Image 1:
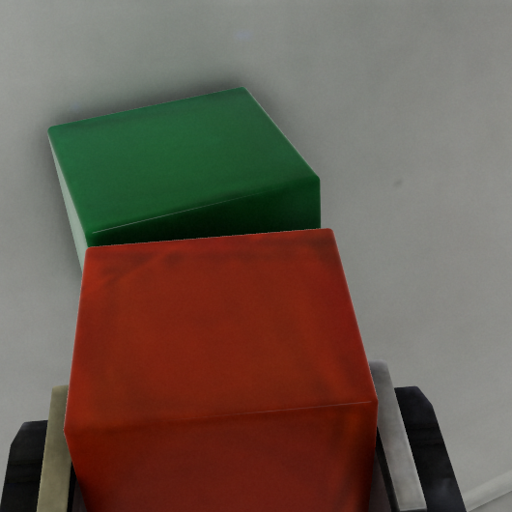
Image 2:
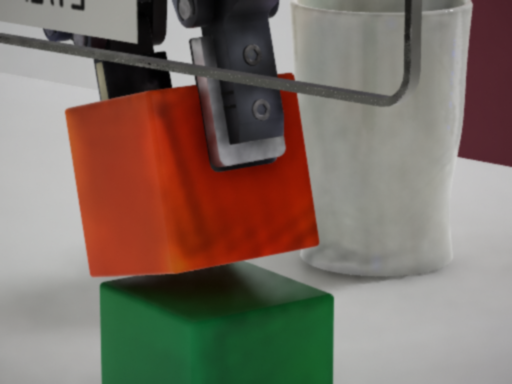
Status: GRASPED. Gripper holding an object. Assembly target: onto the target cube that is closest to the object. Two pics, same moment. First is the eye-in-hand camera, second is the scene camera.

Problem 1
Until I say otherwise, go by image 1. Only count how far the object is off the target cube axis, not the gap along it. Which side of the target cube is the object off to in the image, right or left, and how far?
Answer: Left, 3.0 mm
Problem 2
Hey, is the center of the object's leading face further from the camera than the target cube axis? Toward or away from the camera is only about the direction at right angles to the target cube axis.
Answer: yes
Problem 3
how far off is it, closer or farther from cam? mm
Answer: farther, 1.5 mm
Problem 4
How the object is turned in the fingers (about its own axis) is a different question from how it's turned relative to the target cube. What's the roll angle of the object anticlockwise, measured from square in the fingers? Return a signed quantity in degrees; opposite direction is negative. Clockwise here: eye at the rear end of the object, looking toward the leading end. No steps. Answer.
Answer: 0
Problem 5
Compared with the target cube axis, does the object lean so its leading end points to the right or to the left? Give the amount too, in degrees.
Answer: right, 14°
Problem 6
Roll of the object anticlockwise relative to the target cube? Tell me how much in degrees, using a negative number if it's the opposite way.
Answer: -1
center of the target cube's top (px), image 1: [219, 298]
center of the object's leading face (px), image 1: [219, 329]
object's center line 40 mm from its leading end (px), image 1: [229, 470]
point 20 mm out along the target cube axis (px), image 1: [248, 354]
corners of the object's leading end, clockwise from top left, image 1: [84, 244], [333, 224], [330, 399], [122, 418]
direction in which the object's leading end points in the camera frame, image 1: [-0.10, -0.66, 0.75]
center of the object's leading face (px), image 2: [203, 262]
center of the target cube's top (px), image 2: [215, 287]
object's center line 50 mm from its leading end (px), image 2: [177, 90]
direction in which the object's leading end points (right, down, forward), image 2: [0.15, 0.99, 0.03]
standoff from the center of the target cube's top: 0.0074 m
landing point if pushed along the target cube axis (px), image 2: [204, 286]
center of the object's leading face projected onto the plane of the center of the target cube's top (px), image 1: [209, 309]
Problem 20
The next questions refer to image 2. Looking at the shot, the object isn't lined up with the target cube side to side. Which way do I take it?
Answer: Right
